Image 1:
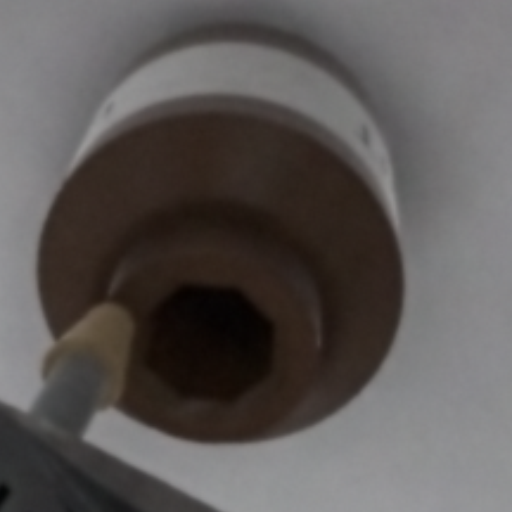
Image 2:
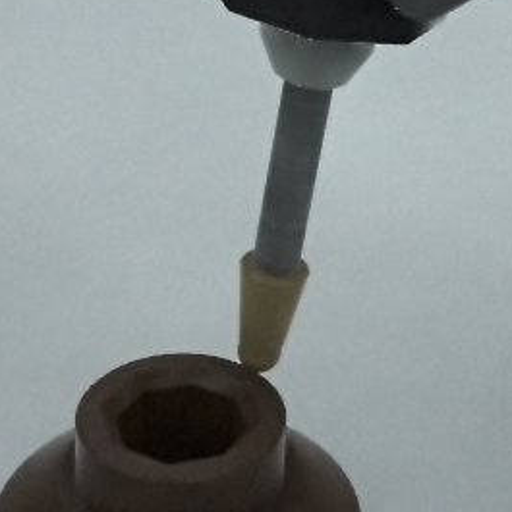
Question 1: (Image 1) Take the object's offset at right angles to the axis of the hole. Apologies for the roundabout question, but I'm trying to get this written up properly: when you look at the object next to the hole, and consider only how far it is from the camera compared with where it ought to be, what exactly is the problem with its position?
It's too close to the camera
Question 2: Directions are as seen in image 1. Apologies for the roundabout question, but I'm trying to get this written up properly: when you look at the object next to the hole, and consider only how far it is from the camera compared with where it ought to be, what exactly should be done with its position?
Move it farther from the camera
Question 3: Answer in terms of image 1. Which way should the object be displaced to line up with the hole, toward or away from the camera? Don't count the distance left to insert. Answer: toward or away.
away
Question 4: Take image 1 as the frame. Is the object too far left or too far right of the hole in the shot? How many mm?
Left, 10 mm
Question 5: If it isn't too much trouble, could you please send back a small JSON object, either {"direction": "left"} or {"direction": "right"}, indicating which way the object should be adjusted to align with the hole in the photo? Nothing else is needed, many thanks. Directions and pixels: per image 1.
{"direction": "right"}
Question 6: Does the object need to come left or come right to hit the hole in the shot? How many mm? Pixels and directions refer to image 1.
Right, 10 mm
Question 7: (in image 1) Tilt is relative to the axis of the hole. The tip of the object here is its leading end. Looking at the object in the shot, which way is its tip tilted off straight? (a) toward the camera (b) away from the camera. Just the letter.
b
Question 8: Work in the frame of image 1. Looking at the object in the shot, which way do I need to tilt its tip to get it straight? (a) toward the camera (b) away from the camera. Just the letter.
a
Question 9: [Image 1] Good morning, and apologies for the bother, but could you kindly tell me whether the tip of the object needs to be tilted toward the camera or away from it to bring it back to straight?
Toward
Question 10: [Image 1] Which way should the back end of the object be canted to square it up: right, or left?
It should be canted right.
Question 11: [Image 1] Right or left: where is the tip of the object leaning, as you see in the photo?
right
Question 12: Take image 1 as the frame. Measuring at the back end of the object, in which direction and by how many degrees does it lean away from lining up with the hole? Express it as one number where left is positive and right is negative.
+4°
